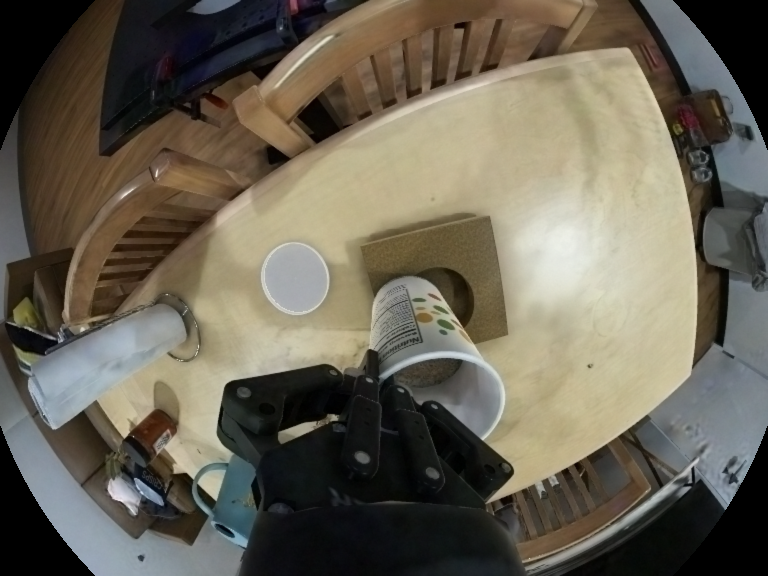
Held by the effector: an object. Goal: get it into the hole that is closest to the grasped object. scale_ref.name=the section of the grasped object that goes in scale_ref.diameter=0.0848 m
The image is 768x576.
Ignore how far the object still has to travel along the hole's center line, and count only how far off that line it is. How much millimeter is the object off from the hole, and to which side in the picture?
34.2 mm to the left
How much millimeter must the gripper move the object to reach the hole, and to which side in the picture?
34.2 mm to the right
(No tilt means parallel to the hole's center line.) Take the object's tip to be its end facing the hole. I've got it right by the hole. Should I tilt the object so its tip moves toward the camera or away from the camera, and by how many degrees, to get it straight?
Tip away from the camera, 3°
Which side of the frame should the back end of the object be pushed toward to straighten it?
Left
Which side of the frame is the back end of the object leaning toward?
Right
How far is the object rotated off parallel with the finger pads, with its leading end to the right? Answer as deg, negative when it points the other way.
0
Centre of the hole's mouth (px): (437, 305)
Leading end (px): (408, 311)
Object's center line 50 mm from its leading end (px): (413, 330)
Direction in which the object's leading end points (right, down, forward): [-0.01, -0.28, 0.96]
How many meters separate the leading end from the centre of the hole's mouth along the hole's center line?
Can't tell exactly at this size: about 0.0000 to 0.0330 m. A closer look would help.
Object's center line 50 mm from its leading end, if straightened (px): (410, 329)
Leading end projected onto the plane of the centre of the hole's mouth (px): (408, 309)
